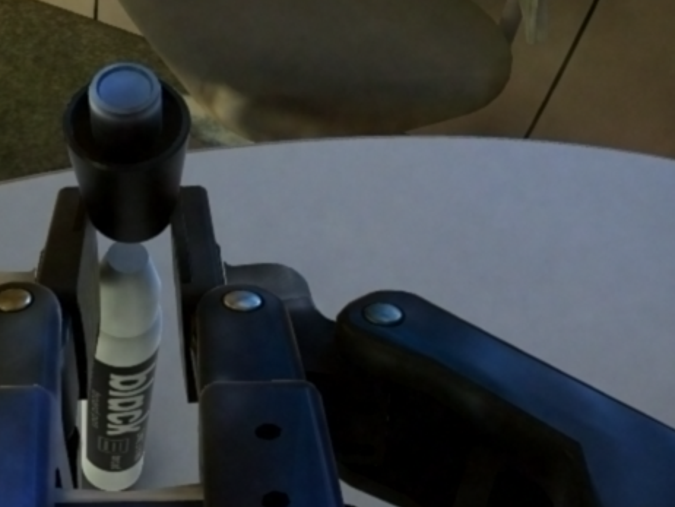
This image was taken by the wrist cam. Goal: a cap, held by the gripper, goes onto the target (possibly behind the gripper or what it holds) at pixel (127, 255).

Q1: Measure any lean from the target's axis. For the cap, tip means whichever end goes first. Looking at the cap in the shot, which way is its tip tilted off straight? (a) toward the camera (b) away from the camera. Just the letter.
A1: b
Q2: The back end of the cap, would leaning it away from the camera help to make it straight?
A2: Yes
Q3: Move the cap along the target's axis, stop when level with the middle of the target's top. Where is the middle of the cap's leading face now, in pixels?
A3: (126, 264)
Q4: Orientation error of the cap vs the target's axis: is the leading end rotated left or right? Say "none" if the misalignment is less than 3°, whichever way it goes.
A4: Right
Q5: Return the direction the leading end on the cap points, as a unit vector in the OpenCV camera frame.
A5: [-0.03, 0.63, 0.78]
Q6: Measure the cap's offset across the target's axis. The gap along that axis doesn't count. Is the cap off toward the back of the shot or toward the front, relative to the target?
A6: Toward the front
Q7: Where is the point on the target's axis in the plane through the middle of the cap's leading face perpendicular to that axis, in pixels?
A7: (132, 197)
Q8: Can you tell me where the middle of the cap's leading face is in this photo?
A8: (131, 206)
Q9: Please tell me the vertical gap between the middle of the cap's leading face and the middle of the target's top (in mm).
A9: 16.9
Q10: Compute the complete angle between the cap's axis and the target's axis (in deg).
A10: 9
